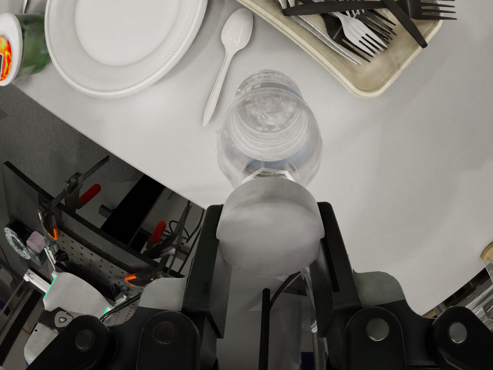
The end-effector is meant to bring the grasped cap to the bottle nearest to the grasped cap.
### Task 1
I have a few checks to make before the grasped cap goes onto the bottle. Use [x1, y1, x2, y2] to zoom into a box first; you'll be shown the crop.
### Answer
[180, 110, 360, 290]
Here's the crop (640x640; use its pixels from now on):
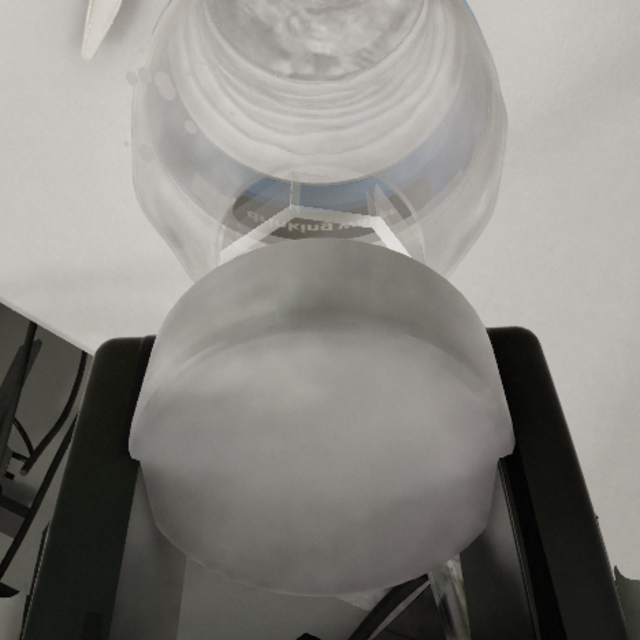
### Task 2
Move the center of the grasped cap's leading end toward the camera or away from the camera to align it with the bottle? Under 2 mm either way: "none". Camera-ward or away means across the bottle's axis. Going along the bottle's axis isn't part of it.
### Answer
Away
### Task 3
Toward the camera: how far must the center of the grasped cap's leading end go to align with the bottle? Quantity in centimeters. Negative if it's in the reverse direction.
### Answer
-0.53
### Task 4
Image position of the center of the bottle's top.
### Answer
(320, 302)
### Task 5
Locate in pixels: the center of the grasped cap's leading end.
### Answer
(322, 384)
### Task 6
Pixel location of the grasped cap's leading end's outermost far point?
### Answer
(321, 504)
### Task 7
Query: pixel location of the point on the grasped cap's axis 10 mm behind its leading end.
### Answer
(321, 464)
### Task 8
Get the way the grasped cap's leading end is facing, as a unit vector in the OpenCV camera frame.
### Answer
[0.08, -0.51, 0.86]
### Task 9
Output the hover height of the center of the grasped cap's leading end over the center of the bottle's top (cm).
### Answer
2.09 cm
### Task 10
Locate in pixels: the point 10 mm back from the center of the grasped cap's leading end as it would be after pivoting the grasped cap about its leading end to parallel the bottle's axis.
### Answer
(322, 465)
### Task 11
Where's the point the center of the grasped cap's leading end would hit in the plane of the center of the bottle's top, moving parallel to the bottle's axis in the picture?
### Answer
(321, 260)
